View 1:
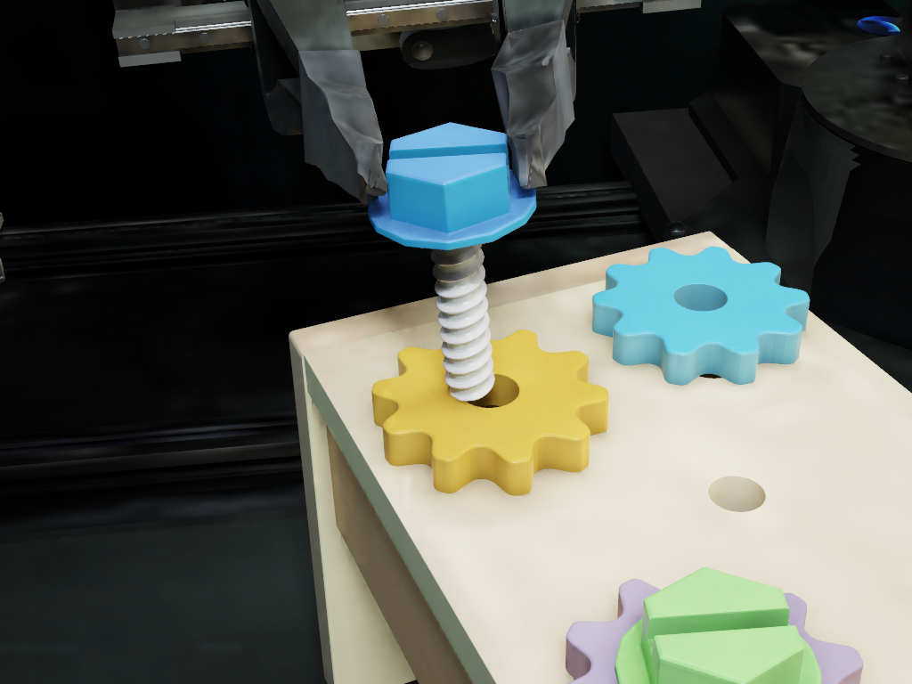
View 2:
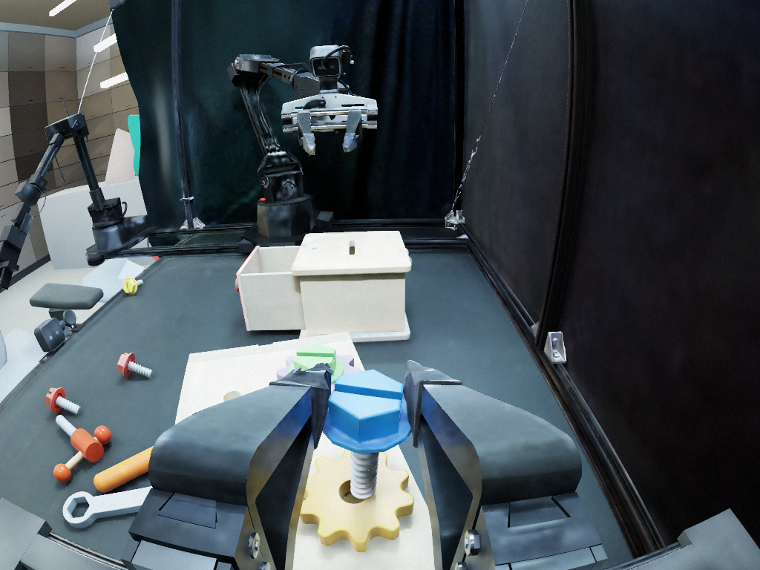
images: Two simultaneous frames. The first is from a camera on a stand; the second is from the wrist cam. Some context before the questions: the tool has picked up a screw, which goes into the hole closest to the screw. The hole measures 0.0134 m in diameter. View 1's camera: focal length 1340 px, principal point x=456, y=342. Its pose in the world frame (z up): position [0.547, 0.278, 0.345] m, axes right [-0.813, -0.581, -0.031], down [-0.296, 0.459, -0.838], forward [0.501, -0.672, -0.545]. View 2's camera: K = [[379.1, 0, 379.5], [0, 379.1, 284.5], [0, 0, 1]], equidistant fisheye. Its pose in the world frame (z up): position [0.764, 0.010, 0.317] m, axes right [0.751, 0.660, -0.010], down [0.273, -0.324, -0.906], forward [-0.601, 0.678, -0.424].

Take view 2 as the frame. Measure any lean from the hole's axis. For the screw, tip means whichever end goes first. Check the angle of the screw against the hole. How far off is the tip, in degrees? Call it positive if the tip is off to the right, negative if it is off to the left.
-3.5°
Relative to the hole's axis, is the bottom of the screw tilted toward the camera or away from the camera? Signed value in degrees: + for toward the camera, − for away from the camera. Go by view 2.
0.9
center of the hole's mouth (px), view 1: x=489, y=390
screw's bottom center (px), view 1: x=471, y=389
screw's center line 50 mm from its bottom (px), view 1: x=451, y=193
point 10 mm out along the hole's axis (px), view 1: x=488, y=353
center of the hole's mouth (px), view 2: x=354, y=491
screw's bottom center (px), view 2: x=363, y=489
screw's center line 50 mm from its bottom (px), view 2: x=366, y=410
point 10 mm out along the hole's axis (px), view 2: x=352, y=478
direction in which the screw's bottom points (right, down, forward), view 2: [-0.05, 0.91, 0.40]
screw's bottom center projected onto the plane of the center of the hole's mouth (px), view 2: x=363, y=490
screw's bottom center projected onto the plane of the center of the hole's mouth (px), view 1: x=471, y=392
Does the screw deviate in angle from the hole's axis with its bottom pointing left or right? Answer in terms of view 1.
right
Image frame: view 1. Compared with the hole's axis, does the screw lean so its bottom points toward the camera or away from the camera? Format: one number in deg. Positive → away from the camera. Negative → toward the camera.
1.6
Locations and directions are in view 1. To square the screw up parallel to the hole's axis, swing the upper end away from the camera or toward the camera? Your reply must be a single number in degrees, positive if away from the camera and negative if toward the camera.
1.6
